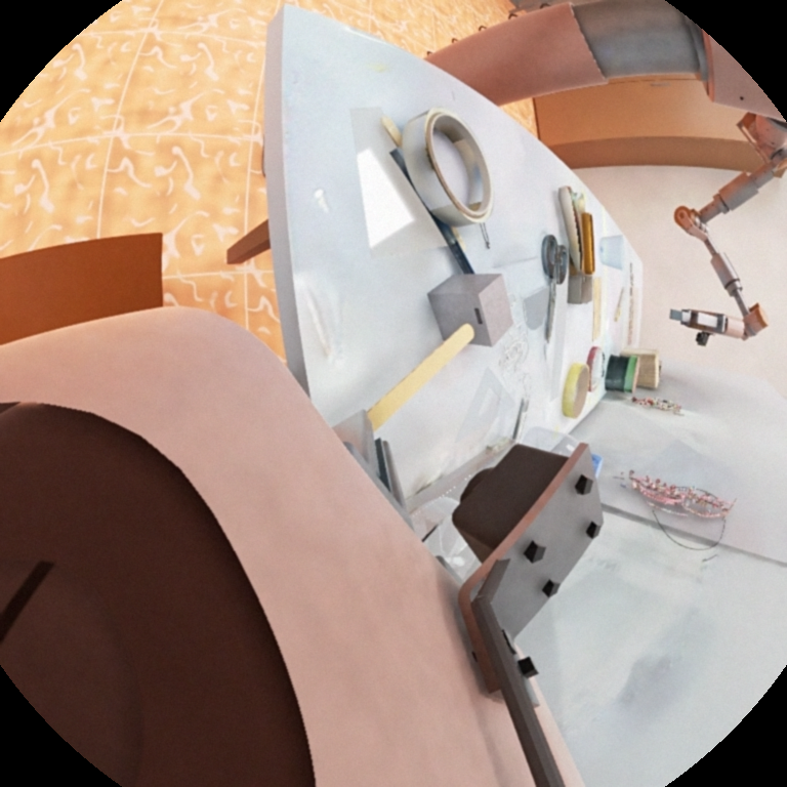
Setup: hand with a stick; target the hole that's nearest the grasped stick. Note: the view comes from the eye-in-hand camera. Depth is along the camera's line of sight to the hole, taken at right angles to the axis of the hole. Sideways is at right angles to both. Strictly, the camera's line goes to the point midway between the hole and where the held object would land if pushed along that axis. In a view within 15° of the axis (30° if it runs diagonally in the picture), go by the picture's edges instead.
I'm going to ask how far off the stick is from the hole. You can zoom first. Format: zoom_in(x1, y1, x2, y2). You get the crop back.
zoom_in(400, 270, 510, 380)
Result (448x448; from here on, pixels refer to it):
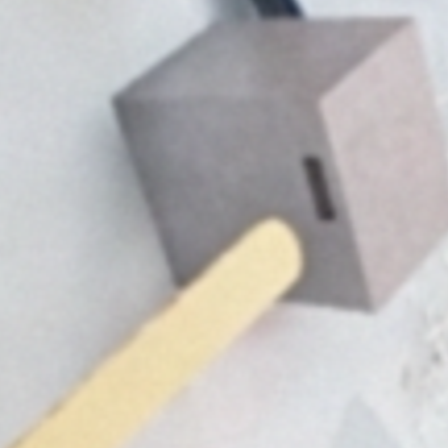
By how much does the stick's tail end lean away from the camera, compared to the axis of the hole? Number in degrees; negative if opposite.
1
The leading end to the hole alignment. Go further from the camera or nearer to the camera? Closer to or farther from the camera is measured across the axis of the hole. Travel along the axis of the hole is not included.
Nearer
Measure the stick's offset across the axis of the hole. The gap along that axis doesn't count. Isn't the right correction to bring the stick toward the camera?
Yes
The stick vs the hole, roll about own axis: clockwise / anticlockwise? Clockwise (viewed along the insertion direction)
Anticlockwise
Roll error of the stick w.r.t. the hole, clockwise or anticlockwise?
Anticlockwise
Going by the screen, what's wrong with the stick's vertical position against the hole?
It's low
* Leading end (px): (289, 239)
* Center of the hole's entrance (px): (319, 188)
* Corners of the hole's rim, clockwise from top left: (300, 155), (319, 156), (337, 221), (318, 220)
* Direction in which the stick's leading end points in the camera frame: [0.67, -0.61, 0.42]
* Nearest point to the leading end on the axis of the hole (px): (286, 219)
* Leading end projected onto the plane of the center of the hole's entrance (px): (321, 208)
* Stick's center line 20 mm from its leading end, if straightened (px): (213, 314)
